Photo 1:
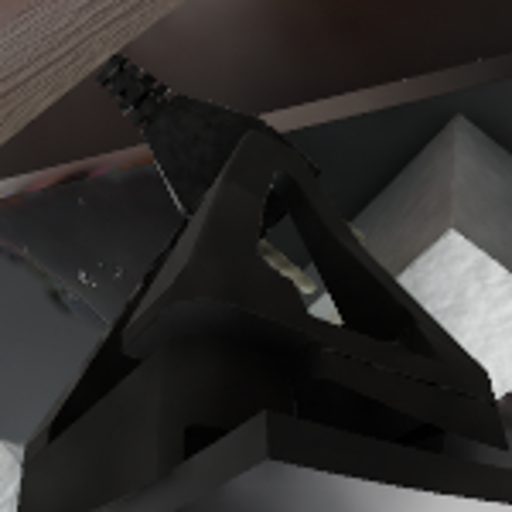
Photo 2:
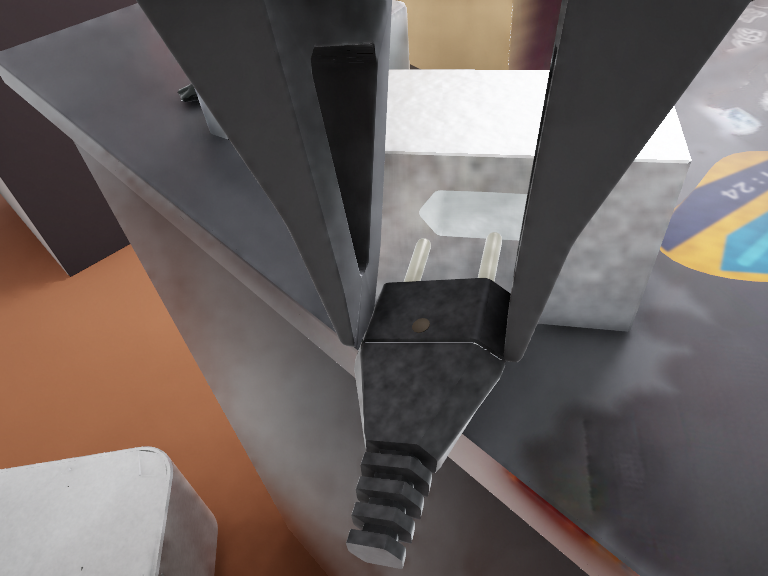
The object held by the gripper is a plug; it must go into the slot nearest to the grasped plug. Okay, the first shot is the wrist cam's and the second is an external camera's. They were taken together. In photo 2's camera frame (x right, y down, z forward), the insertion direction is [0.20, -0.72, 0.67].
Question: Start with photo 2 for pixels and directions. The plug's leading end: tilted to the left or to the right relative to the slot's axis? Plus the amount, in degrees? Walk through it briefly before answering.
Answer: Leading end at (459, 237)
50 mm back along its center line: (415, 402)
If it were straight, that would be at (433, 401)
The difference has a component of 17.9 px to the left
At about 4.97 px/mm, that's 17.9 / 4.97 = 3.6 mm
Its tail end leans asin(3.6 / 50) = 4° that way, so its leading end points to the right
Answer: Right, 4°
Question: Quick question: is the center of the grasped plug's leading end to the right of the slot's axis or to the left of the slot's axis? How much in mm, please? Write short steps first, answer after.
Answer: Leading end at (459, 237), slot at (486, 216)
Gap along the axis ≈ 3.8 mm
Pushed straight in, it lands at (460, 228)
Its miss has a component of 23.7 px to the left
Scale that way ≈ 3.87 px/mm
Offset = 23.7 / 3.87 = 6.1 mm
Answer: Left, 6.1 mm
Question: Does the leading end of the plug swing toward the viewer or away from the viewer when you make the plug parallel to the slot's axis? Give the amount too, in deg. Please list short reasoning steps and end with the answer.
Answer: If it were straight, the plug would be seen about 41° from end-on
It's seen about 44° from end-on
Its tail end leans 44 - 41 = 3° away from the viewer, so its leading end points toward the viewer
Answer: Away, 3°
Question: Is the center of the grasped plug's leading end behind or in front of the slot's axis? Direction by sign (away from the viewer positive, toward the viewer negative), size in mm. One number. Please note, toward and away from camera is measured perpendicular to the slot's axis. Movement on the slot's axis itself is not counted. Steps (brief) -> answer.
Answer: Photo 2: leading end at (459, 237), slot at (486, 216)
Photo 1: leading end at (338, 268), slot at (331, 300)
Let g be the gap along the axis, d the offset away from photo 2's camera, and s the offset to the right in photo 2
s ≈ -6.1 mm
In photo 2 it looks 6.1 mm out along the axis: 0.63 g + 0.78 d + 0.03 s = 6.1
In photo 1 it looks 3.5 mm out along the axis: 0.96 g + 0.2 d + 0.19 s = 3.5
Solving: g = 3.8 mm, d = 5.0 mm
Answer: 5.0
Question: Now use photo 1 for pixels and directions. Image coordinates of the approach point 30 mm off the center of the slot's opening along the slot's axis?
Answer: (241, 235)
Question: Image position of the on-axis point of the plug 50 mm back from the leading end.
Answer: (195, 144)
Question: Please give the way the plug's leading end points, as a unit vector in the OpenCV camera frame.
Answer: [0.75, 0.66, 0.05]
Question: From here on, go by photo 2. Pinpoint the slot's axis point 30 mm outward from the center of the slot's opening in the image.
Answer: (476, 301)
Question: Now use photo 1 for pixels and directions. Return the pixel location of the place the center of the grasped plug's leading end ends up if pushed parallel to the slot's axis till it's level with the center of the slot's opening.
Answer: (349, 276)
